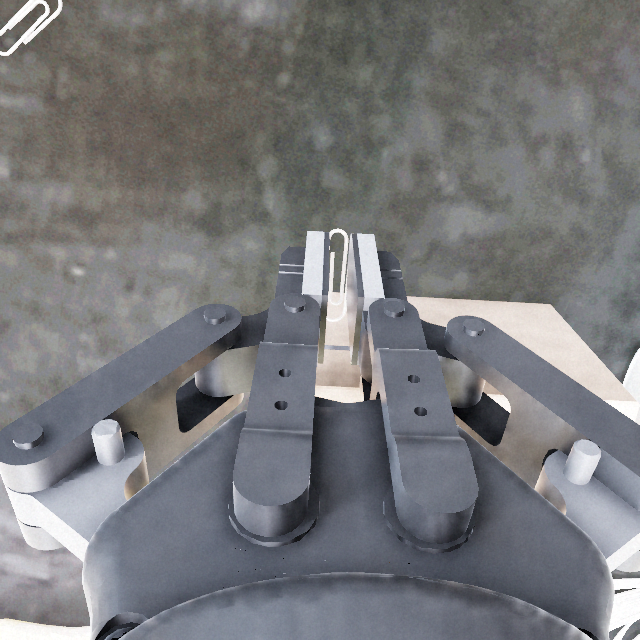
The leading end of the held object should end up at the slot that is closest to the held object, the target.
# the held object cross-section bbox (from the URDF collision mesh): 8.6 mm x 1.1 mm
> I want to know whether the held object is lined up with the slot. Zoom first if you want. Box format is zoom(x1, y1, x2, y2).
zoom(240, 230, 410, 400)
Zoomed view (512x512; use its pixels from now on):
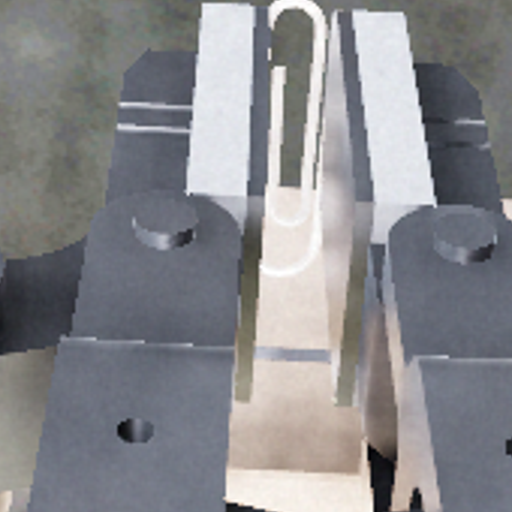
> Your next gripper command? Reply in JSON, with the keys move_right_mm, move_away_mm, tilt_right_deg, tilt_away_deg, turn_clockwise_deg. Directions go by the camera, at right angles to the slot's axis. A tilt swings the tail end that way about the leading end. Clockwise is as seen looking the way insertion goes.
{"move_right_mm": 1.9, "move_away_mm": 0.0, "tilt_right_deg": -1, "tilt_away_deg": -12, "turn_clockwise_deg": 2}
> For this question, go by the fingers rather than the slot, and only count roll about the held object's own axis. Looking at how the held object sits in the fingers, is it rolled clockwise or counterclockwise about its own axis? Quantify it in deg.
2 deg counterclockwise
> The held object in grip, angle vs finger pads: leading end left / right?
left
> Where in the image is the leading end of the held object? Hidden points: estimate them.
(277, 276)
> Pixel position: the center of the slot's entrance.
(289, 354)
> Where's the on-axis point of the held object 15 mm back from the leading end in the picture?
(290, 134)
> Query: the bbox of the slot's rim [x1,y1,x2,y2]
[241, 346, 338, 362]
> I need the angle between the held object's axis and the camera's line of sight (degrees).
77
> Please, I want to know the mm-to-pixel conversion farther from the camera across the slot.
4.2
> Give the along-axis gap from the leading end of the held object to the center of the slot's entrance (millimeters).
8.9
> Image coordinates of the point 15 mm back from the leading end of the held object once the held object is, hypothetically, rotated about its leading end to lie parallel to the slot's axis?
(287, 141)
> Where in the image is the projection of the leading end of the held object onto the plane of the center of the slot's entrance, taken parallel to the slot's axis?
(271, 353)
